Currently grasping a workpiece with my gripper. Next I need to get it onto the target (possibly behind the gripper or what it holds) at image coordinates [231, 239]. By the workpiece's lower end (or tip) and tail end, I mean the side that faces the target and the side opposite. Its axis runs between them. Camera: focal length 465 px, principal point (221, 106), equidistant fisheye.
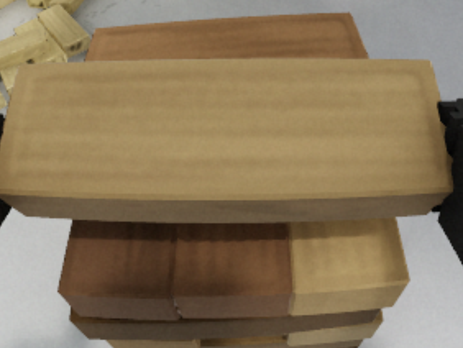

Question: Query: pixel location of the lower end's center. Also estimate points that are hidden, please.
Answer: (224, 158)
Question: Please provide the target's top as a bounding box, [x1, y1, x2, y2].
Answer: [169, 187, 295, 296]
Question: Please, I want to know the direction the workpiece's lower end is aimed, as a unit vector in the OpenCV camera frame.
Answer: [0.03, 0.48, 0.88]
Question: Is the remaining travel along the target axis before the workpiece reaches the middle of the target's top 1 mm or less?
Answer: no
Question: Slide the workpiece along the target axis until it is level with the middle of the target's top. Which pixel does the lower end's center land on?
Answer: (230, 219)
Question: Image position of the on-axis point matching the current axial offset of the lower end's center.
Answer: (224, 180)
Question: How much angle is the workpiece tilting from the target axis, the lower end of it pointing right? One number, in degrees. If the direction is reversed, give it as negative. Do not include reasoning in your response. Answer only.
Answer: -1
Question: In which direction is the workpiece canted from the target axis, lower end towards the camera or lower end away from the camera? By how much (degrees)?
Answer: 17° away
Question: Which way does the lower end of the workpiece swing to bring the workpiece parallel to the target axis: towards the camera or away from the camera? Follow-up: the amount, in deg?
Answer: 17° towards
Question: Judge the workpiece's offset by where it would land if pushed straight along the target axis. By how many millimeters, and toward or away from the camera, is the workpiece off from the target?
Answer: 5 mm away from the camera.
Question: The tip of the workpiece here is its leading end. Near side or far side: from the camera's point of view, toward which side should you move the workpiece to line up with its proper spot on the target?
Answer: Near side
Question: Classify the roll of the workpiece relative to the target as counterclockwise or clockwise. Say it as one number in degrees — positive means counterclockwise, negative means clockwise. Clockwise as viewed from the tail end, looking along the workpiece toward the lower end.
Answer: -1
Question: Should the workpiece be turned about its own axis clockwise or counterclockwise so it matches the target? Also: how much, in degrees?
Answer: 1° counterclockwise
